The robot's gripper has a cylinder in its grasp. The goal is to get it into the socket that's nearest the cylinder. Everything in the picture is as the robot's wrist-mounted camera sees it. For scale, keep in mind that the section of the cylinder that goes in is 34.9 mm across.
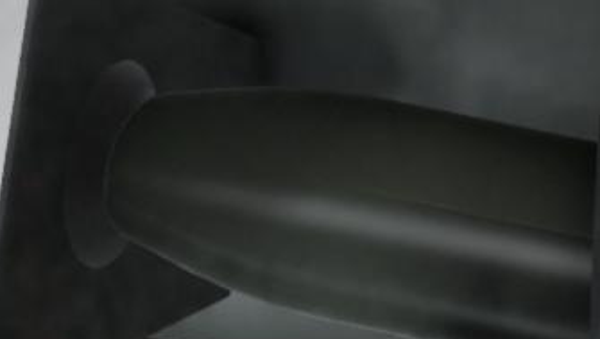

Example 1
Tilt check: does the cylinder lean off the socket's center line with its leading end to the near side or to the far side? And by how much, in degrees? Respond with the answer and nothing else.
5 degrees to the far side

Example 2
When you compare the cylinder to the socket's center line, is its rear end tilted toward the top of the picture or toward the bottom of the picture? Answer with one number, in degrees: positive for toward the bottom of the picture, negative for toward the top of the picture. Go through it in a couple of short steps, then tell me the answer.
Leading end at (142, 162)
50 mm back along its center line: (426, 221)
If it were straight, that would be at (435, 195)
The difference has a component of 26.5 px toward the bottom of the picture
At about 5.76 px/mm, that's 26.5 / 5.76 = 4.6 mm
Its rear end leans asin(4.6 / 50) = 5° that way, so its leading end points toward the top of the picture
Final answer: 5

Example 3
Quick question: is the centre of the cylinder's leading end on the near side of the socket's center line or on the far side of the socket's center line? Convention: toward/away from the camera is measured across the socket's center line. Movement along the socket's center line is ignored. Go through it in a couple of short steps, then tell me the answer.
Leading end at (142, 162), socket at (116, 163)
Gap along the axis ≈ 5.8 mm
Pushed straight in, it lands at (106, 158)
Its miss has a component of 10.8 px to the near side
Scale that way ≈ 2.51 px/mm
Offset = 10.8 / 2.51 = 4.3 mm
Final answer: Near side
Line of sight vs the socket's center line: 68 degrees
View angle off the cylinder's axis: 64 degrees
